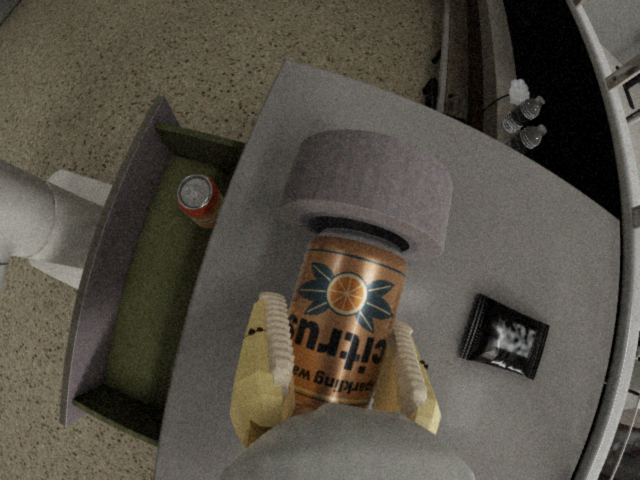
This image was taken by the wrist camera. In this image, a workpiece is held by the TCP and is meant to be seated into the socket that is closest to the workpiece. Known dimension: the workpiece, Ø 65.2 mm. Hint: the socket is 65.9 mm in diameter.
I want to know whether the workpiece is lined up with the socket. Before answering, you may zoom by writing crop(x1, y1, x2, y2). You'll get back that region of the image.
crop(190, 110, 490, 410)
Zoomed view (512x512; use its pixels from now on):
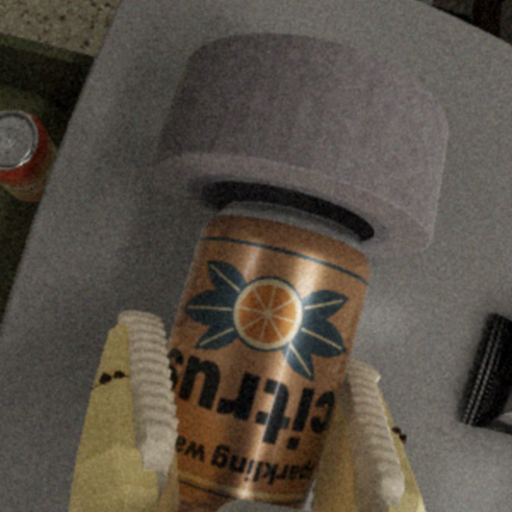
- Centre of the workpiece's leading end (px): (293, 225)
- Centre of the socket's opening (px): (287, 215)
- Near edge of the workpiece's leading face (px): (298, 207)
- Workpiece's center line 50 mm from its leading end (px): (257, 354)
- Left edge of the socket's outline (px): (201, 193)
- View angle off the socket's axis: 76°
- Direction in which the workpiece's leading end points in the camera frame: [0.27, -0.94, 0.19]
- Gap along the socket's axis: 2 mm
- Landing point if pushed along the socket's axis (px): (294, 219)
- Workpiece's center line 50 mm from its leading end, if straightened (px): (258, 355)
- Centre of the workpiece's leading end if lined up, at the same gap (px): (285, 220)

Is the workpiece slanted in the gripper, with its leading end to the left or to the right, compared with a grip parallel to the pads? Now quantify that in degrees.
Right, 3°

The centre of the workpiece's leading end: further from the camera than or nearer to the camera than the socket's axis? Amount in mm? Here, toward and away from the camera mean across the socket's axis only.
Can't tell exactly from this view: probably between 5 mm nearer and 7 mm further. I'd look again from closer, or from another side.

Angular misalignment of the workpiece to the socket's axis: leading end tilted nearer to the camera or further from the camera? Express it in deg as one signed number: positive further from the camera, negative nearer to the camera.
0
